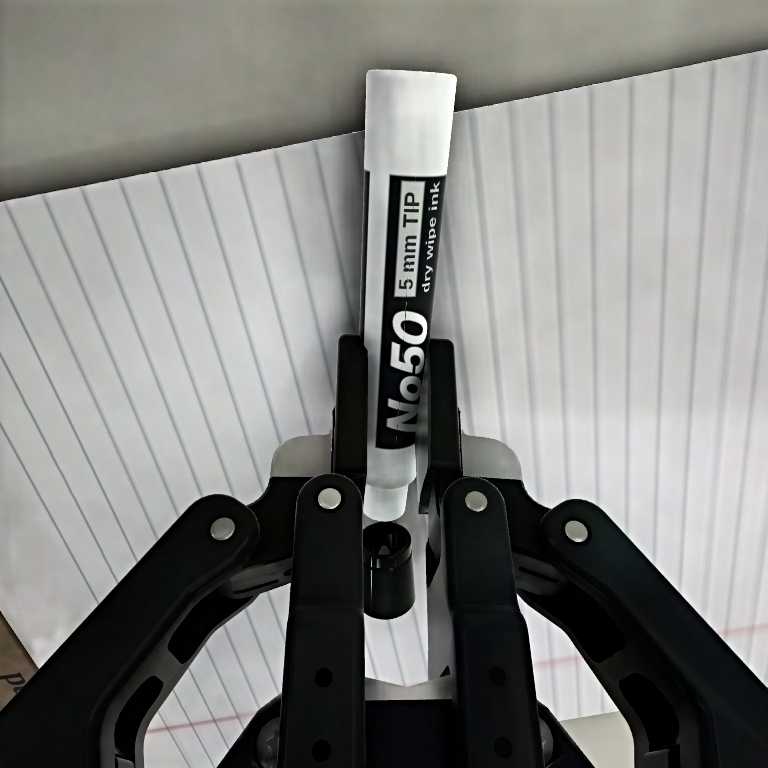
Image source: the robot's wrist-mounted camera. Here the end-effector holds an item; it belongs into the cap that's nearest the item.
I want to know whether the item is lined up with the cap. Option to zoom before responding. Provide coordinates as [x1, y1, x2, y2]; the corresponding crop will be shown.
[290, 400, 510, 620]
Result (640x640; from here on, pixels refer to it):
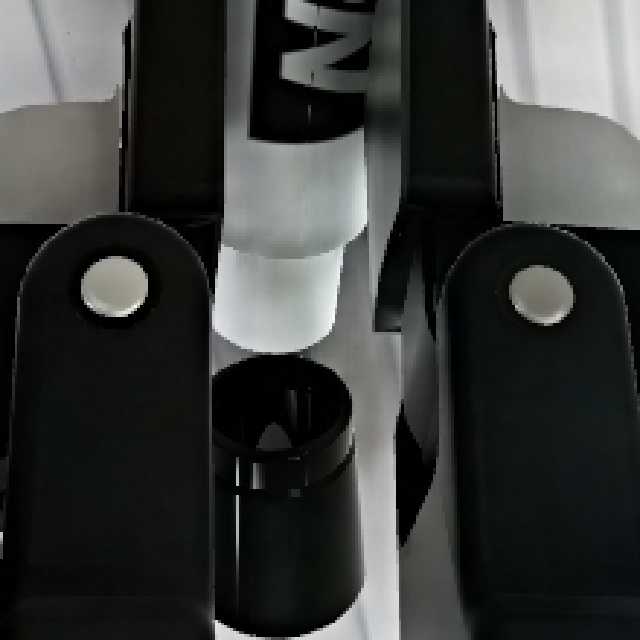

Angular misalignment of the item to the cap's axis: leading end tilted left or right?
left

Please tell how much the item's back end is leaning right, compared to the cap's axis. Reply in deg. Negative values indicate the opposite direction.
4

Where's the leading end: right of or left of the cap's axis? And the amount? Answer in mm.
0.0 mm
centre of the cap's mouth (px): (274, 403)
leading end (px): (271, 311)
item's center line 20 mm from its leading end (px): (283, 134)
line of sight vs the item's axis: 51°
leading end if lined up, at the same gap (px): (271, 314)
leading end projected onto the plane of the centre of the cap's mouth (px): (274, 400)
